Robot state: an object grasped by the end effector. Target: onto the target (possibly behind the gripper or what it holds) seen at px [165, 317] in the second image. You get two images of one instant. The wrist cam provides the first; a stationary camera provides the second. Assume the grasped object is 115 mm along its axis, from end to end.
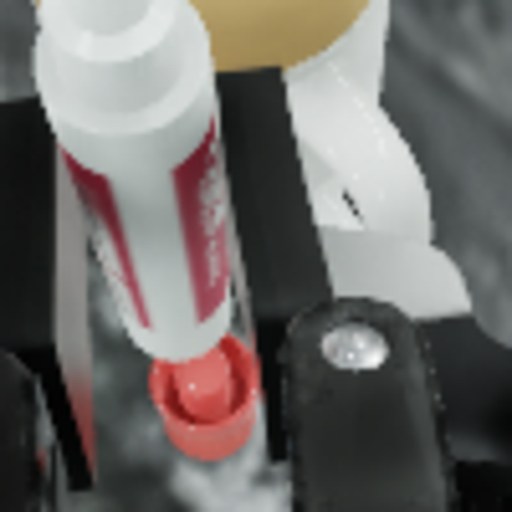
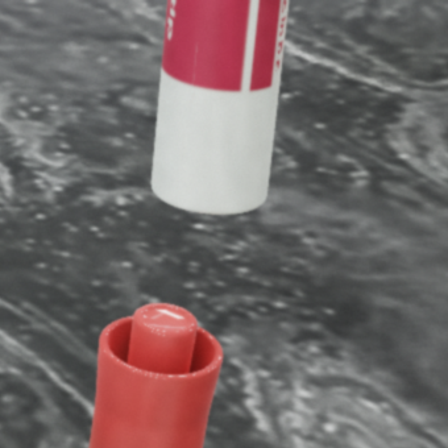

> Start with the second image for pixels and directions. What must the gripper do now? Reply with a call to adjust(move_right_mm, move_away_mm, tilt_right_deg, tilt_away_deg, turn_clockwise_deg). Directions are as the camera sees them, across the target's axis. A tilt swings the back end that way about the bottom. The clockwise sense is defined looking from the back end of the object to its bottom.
adjust(-3.4, 1.2, 3, -6, 0)
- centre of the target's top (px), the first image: (202, 369)
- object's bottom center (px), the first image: (177, 309)
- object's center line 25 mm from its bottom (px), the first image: (167, 263)
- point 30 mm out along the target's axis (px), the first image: (191, 305)
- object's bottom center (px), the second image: (208, 194)
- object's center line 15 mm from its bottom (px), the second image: (218, 97)
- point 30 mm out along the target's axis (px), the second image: (193, 138)
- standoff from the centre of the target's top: 22.1 mm
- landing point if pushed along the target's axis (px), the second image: (187, 325)
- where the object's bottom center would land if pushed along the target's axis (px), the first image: (186, 357)
